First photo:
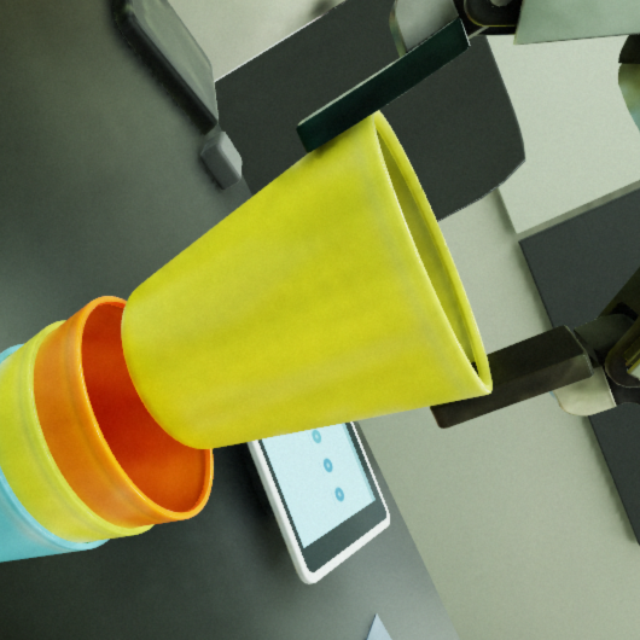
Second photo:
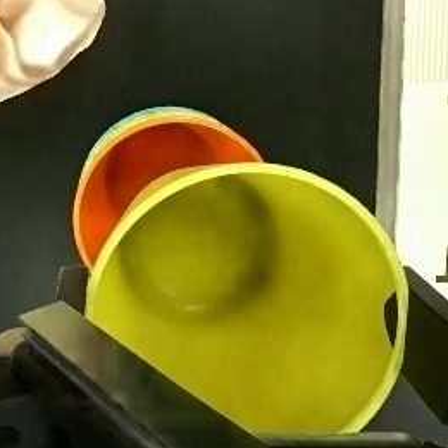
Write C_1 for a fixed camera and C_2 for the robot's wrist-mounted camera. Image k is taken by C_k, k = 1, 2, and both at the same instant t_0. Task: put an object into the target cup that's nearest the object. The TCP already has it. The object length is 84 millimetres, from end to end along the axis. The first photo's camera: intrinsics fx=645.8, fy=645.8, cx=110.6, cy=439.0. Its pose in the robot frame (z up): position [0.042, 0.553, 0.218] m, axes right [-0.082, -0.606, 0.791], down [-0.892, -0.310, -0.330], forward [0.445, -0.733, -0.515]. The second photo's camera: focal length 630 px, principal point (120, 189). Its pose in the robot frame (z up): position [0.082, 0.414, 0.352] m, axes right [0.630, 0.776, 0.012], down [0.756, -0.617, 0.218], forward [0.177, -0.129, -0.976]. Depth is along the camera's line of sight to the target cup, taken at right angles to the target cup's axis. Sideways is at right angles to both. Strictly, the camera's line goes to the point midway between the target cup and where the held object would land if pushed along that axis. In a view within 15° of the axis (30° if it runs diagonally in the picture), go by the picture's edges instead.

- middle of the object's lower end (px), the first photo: (168, 371)
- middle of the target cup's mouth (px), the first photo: (153, 404)
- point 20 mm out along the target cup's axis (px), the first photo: (206, 381)
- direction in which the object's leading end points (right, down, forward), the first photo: [-0.76, 0.31, 0.57]
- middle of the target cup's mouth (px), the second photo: (176, 220)
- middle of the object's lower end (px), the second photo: (195, 242)
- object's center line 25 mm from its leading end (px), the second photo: (206, 261)
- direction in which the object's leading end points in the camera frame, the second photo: [-0.03, -0.15, 0.99]
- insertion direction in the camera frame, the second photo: [-0.01, -0.22, 0.98]
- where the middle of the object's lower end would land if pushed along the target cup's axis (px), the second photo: (193, 236)
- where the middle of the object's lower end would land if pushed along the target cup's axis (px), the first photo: (148, 379)
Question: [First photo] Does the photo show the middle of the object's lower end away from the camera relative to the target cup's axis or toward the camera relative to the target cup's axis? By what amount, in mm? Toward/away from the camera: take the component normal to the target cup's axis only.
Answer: 4.4 mm away
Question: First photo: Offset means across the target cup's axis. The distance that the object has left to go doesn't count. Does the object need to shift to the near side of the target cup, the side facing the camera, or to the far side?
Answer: near
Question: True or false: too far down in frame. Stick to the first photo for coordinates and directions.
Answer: False
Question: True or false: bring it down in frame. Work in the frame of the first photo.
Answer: True
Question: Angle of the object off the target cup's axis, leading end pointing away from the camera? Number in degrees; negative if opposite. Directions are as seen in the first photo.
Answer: 4
